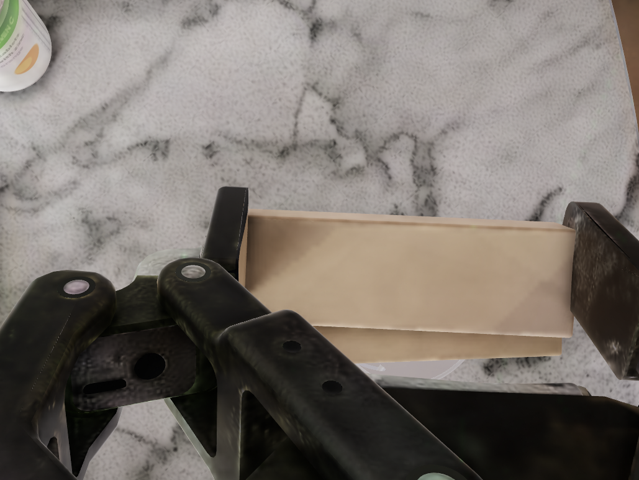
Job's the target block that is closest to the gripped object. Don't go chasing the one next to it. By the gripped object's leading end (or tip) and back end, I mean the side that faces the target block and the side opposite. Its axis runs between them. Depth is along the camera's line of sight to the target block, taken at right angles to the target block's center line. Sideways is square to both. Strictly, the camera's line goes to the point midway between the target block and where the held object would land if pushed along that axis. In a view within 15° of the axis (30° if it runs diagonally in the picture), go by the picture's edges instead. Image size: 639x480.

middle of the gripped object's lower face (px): [395, 264]
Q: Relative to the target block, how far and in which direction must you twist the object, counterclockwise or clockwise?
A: Twist it 2° counterclockwise.
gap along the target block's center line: 10.7 mm
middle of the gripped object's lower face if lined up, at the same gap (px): [448, 323]
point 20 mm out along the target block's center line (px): [465, 331]
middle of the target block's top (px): [430, 315]
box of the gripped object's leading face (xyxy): [238, 207, 556, 321]
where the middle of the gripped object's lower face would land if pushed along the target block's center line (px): [381, 259]
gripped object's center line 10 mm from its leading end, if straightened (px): [410, 269]
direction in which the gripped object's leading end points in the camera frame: [0.03, -0.08, 1.00]
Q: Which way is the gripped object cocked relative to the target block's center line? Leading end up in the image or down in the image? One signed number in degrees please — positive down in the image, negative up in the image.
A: -8
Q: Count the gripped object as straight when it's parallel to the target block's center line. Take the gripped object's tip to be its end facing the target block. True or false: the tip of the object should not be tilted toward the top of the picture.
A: True
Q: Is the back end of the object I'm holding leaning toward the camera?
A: Yes.
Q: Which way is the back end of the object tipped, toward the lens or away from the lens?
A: Toward the lens
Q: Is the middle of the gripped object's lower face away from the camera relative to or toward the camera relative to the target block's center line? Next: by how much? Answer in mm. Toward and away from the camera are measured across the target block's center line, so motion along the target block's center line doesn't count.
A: toward, 18.1 mm
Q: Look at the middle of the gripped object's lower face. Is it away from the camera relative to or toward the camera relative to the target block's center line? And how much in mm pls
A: toward, 18.1 mm
